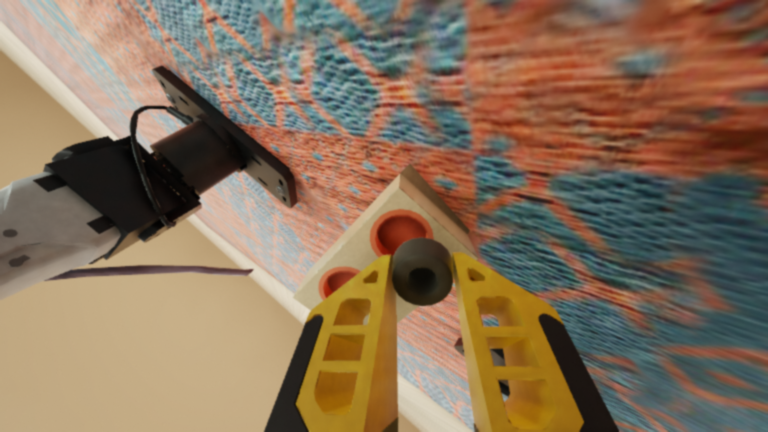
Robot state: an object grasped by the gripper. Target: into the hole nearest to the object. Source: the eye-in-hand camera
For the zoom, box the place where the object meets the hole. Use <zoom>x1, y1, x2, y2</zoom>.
<zoom>340, 120, 510, 290</zoom>
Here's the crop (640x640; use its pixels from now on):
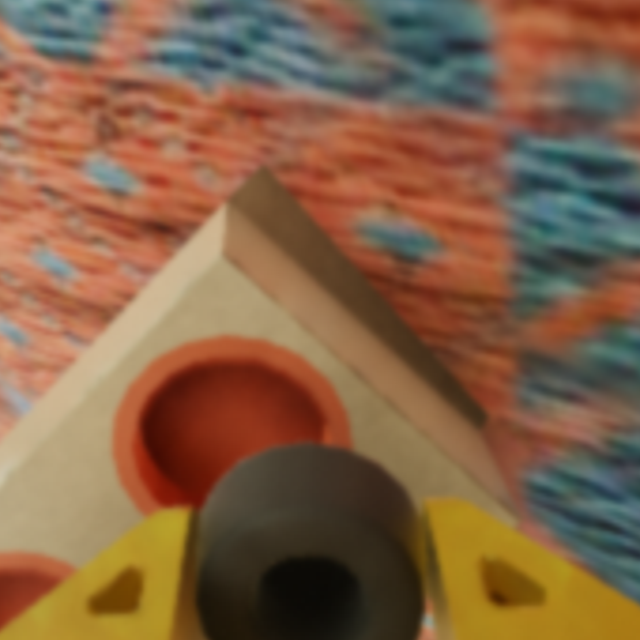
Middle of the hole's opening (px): [230, 448]
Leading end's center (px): [309, 540]
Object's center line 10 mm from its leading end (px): [308, 589]
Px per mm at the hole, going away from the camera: 6.6
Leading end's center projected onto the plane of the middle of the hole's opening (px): [299, 446]
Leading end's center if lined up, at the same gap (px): [227, 542]
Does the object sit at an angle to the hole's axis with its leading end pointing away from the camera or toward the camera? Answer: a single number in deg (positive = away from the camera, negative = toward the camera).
2
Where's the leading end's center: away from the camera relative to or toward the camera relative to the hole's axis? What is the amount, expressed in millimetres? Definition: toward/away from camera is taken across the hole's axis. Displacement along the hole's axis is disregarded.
Toward, 0.1 mm
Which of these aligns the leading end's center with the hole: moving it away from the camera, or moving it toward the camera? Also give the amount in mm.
Away, 0.1 mm
